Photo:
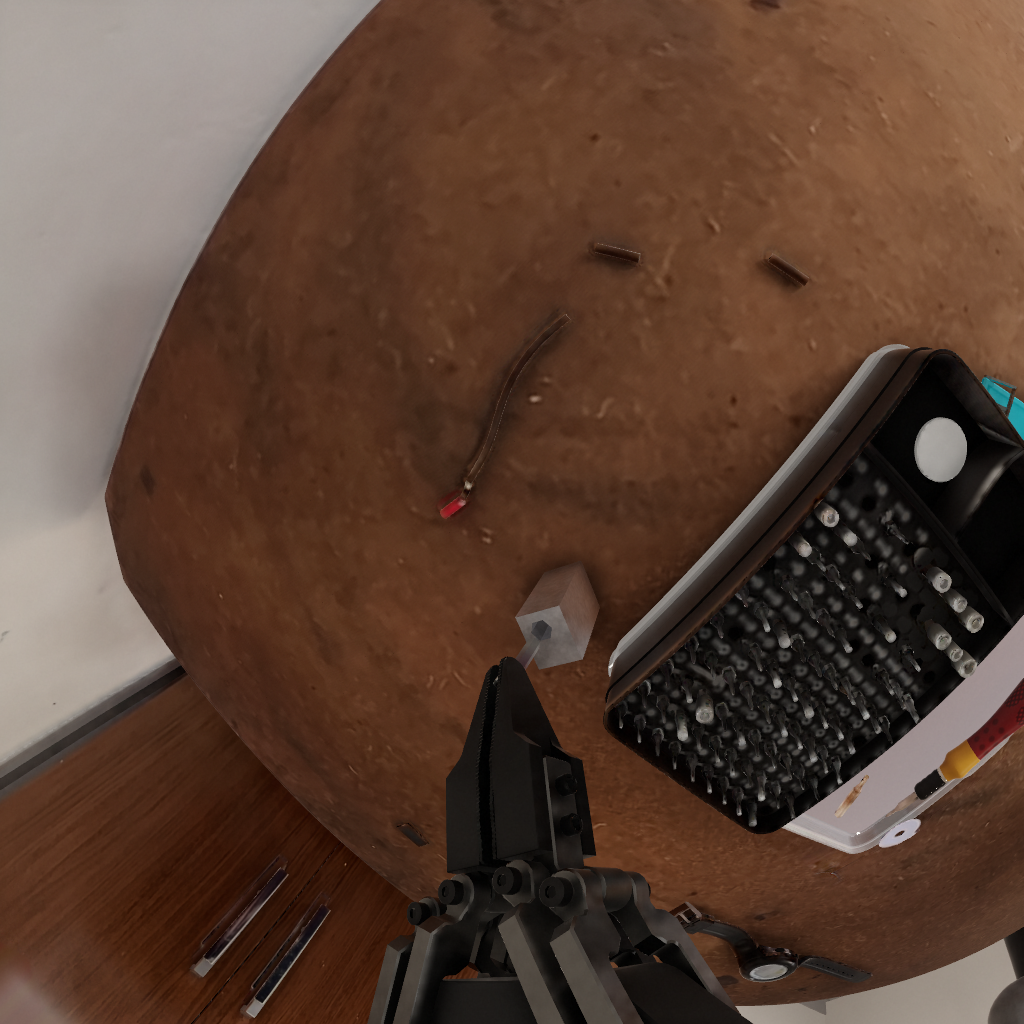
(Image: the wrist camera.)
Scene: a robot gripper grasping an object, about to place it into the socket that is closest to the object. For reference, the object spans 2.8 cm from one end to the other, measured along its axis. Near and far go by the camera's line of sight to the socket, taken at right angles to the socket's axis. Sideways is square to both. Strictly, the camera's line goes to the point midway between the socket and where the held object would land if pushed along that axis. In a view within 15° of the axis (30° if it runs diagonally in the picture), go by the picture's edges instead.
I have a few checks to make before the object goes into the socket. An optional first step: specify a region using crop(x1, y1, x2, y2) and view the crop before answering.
crop(480, 590, 580, 690)
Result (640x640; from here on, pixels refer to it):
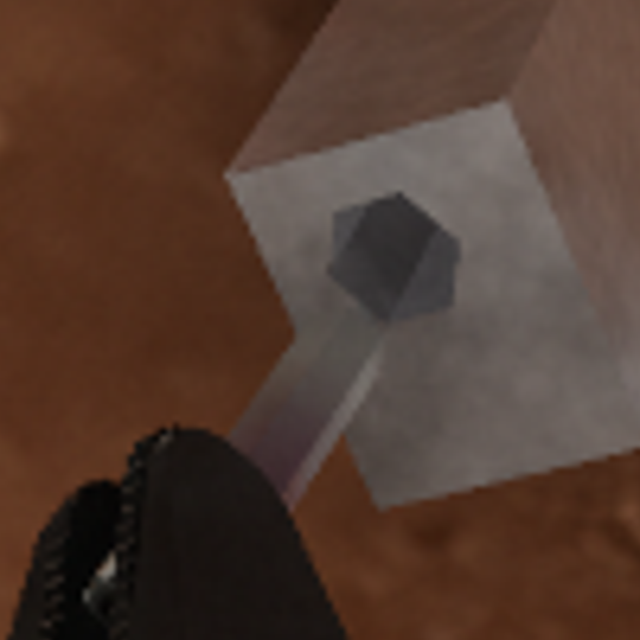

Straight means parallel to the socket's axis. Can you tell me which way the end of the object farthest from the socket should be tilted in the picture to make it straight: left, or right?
Right

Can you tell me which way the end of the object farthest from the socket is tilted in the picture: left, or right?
Left

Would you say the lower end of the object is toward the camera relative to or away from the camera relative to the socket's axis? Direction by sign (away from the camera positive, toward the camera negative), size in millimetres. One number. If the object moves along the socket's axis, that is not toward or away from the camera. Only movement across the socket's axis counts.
4.1
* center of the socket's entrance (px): (393, 259)
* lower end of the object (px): (345, 344)
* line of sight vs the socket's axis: 31°
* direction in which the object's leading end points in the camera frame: [0.34, -0.23, 0.91]
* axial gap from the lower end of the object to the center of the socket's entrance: 2.9 mm
